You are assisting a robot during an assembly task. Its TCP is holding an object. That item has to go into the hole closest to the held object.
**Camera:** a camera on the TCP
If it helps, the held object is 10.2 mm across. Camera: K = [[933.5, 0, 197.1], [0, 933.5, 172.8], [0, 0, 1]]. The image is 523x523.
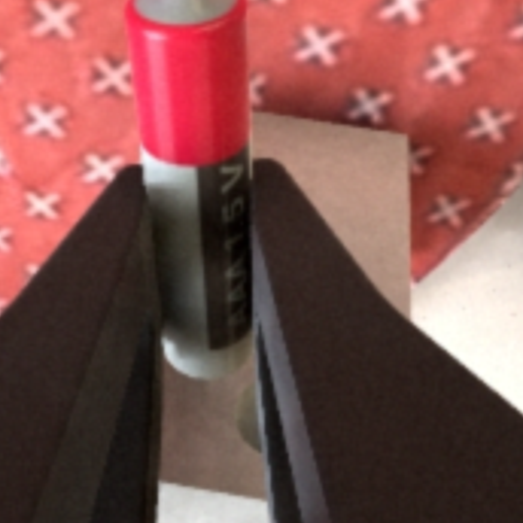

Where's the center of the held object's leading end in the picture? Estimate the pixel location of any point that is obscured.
(210, 345)
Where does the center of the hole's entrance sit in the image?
(281, 416)
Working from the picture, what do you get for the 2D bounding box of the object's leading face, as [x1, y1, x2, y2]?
[164, 311, 256, 382]
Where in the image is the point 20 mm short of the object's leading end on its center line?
(200, 210)
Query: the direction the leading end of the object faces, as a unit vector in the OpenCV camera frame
[0.05, 0.78, 0.63]
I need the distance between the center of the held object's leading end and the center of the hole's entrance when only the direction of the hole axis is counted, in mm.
12.1
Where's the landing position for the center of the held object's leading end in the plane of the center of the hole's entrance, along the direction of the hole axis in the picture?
(201, 404)
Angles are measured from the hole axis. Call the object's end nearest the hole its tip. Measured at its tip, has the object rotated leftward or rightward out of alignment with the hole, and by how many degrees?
Rightward, 8°
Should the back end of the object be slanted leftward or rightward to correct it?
It should be slanted rightward.
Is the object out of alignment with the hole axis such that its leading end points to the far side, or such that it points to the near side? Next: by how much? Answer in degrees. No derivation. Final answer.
3° to the near side
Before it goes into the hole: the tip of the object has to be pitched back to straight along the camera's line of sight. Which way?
Away from the lens
